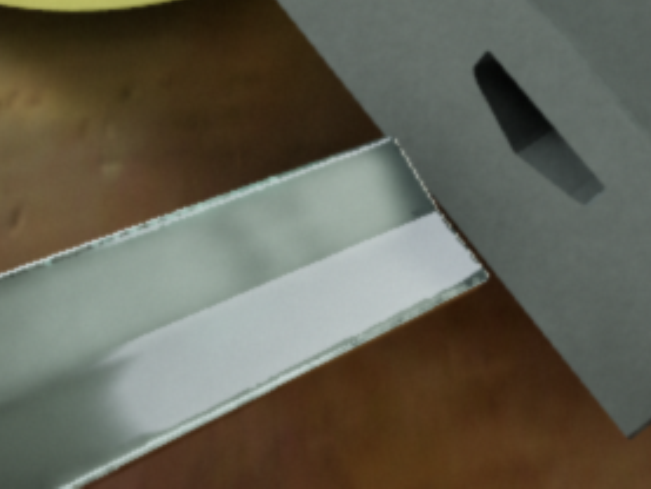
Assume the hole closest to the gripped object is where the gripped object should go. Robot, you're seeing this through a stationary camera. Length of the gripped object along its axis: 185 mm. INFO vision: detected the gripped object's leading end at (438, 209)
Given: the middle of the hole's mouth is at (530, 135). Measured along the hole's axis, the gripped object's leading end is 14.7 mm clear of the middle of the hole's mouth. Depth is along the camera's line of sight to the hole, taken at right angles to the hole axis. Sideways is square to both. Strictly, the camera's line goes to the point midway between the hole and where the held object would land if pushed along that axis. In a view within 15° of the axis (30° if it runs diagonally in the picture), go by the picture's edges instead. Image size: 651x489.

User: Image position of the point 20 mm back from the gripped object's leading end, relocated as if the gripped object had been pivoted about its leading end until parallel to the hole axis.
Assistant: (272, 318)
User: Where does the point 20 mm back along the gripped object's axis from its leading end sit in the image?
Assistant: (280, 278)
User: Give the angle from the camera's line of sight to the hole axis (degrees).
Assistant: 42
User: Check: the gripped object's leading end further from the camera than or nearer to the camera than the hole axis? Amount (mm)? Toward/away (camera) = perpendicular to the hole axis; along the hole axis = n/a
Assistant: 2.5 mm further
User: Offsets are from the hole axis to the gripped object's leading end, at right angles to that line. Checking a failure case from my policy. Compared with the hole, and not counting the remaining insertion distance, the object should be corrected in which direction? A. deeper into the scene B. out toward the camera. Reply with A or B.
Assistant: B
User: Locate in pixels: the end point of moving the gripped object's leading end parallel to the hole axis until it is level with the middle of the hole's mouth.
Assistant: (522, 154)
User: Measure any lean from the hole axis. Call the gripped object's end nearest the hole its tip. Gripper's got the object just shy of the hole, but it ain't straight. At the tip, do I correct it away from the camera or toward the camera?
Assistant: Toward
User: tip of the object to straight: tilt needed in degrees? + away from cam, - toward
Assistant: -8°
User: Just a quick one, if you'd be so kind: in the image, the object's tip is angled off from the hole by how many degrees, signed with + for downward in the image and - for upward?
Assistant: +7°
